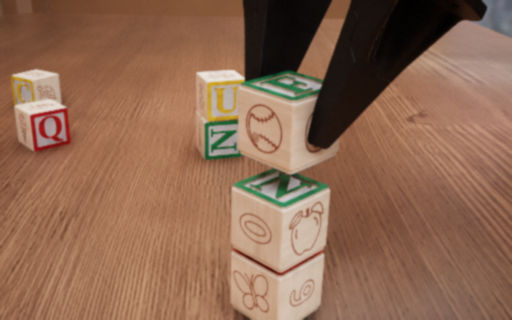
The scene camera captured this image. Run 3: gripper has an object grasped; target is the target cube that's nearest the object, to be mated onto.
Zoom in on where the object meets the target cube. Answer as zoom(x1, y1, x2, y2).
zoom(170, 30, 360, 220)
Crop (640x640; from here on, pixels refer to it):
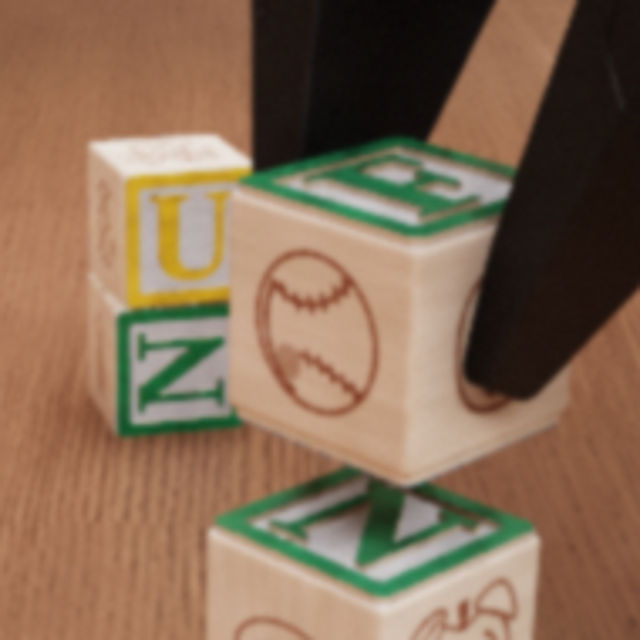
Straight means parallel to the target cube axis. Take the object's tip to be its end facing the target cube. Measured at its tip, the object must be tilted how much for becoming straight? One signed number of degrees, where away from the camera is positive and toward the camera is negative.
-2°
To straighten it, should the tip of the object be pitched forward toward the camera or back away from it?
The tip should be pitched forward toward the camera.
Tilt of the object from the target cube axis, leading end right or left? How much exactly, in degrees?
0 degrees
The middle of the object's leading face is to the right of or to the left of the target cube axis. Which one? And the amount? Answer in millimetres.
right, 2.2 mm
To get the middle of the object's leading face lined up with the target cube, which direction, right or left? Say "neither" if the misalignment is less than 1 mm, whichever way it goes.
left
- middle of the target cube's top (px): (374, 522)
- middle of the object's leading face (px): (397, 418)
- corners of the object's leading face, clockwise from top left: (228, 415), (390, 356), (566, 421), (406, 490)
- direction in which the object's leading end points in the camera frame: [-0.02, 0.91, 0.40]
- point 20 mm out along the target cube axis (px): (381, 369)
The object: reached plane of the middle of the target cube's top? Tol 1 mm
no
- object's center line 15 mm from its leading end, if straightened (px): (403, 300)
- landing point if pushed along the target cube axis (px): (393, 513)
